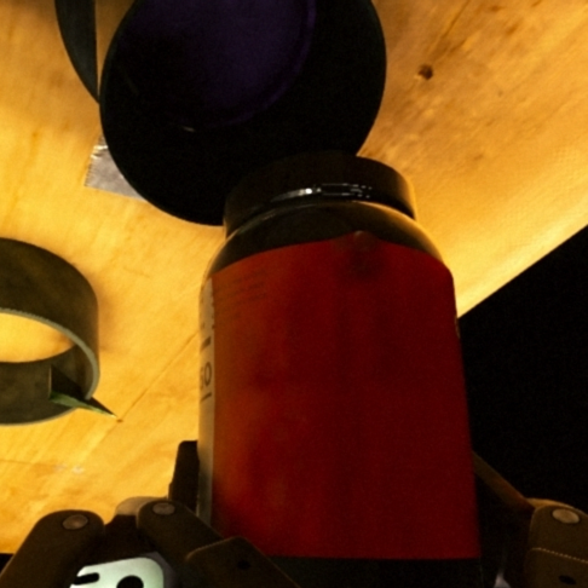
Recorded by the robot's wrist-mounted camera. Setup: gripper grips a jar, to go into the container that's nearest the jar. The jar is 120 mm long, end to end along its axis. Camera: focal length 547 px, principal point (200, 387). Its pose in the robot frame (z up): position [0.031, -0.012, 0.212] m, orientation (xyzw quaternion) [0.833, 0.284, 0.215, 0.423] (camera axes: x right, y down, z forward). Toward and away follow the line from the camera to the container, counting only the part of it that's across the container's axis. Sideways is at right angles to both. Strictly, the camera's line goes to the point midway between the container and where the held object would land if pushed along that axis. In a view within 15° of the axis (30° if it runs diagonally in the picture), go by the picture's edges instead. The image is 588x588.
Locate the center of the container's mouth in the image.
(243, 113)

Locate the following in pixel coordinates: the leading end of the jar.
(315, 211)

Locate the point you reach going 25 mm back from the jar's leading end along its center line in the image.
(318, 286)

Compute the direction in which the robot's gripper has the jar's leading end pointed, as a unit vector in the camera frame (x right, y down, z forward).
[0.02, -0.97, 0.25]

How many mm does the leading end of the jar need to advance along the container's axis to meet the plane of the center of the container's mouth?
14.2 mm

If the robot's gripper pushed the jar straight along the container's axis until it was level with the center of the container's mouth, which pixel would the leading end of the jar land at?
(305, 182)

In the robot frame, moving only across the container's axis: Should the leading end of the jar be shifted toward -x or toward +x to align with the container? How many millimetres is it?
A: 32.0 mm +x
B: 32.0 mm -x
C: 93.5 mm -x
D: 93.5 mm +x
B

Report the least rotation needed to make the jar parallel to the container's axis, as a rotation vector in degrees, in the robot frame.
[-19, -7, 0]

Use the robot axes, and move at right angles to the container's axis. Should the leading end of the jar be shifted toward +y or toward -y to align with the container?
+y

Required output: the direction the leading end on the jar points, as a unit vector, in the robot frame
[-0.12, 0.33, -0.94]

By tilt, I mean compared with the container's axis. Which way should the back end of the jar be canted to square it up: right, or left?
It should be canted right.

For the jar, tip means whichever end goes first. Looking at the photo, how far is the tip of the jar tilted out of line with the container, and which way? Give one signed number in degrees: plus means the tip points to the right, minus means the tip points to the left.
14°

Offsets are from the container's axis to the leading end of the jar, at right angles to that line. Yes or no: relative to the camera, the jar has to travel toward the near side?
Yes

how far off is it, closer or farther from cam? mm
farther, 30.4 mm

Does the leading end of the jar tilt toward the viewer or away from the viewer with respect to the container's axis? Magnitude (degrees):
15 deg toward

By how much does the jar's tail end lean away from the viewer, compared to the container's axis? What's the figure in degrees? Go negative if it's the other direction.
15
